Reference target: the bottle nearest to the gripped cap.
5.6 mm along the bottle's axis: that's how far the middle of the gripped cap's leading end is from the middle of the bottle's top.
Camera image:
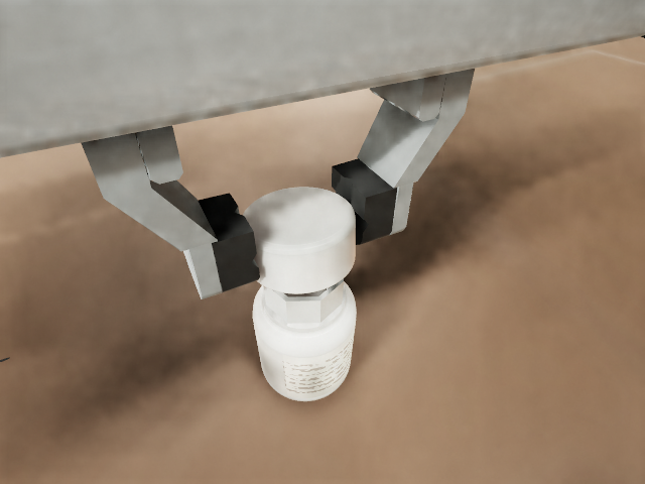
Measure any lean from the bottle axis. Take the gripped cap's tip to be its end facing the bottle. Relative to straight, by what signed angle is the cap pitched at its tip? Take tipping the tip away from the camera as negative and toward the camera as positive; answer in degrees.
+8°

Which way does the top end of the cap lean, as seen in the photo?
Left

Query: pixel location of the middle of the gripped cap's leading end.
(301, 257)

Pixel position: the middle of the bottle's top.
(303, 269)

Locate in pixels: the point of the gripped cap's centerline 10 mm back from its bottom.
(298, 227)

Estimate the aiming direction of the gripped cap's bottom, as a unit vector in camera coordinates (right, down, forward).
[0.05, 0.80, 0.60]

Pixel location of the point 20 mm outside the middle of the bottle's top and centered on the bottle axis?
(301, 217)

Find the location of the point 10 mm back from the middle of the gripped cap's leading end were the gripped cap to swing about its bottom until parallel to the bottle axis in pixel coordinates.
(300, 230)

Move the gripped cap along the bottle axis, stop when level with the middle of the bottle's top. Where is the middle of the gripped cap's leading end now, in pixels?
(302, 270)

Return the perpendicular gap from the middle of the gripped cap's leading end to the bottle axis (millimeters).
0.6 mm
